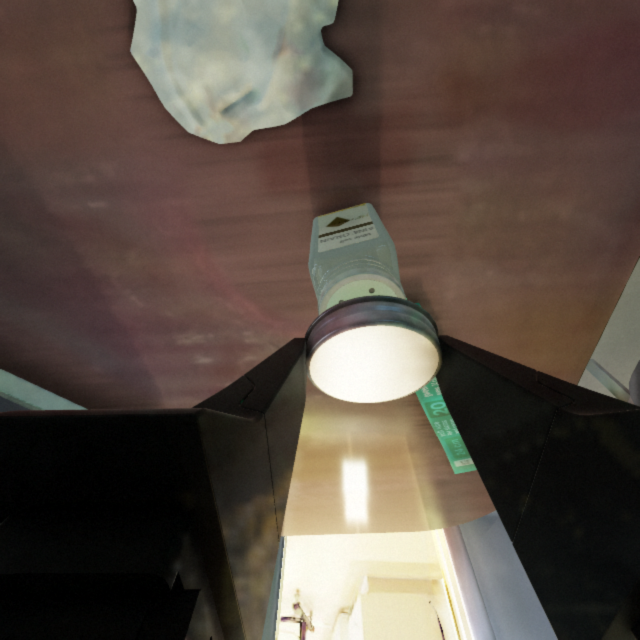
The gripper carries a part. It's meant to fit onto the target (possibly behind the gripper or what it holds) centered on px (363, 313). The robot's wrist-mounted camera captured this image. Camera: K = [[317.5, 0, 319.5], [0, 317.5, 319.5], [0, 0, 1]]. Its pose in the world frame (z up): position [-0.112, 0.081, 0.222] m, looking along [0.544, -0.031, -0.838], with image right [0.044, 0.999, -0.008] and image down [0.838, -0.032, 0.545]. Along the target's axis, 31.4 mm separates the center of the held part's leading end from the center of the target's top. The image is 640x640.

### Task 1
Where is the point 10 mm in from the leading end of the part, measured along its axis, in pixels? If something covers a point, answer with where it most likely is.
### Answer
[372, 368]

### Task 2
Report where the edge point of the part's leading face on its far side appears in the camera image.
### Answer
[377, 380]

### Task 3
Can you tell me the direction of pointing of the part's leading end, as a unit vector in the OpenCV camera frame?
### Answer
[0.02, -0.71, 0.70]

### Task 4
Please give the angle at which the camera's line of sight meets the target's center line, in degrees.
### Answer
33

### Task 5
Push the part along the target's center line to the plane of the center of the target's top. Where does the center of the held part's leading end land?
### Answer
[360, 299]

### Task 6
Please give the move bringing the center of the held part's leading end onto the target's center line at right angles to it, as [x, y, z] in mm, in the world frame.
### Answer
[7.5, 1.5, 0.0]

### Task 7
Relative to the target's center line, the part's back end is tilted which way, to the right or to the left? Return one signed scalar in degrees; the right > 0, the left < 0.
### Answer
-3

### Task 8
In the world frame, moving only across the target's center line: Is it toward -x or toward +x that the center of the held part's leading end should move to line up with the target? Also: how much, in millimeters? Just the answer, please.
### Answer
7.5 mm +x

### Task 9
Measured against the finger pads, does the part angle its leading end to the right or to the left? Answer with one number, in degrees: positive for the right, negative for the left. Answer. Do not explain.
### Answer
1

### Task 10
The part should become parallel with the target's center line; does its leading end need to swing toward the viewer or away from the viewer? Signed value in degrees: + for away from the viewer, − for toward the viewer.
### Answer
12

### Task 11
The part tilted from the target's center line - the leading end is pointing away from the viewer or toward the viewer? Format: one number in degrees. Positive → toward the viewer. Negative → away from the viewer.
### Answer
12

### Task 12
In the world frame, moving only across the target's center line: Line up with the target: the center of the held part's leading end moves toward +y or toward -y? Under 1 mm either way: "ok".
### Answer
+y

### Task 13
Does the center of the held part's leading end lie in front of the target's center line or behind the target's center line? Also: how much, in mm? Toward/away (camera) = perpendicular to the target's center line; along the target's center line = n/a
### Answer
7.6 mm in front

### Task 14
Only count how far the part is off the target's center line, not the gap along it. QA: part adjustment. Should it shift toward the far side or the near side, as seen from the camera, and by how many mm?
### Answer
Far side, 7.6 mm

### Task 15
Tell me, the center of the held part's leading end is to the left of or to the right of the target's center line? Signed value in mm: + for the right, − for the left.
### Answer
0.0

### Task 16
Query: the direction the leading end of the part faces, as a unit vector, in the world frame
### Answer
[-0.21, 0.02, -0.98]
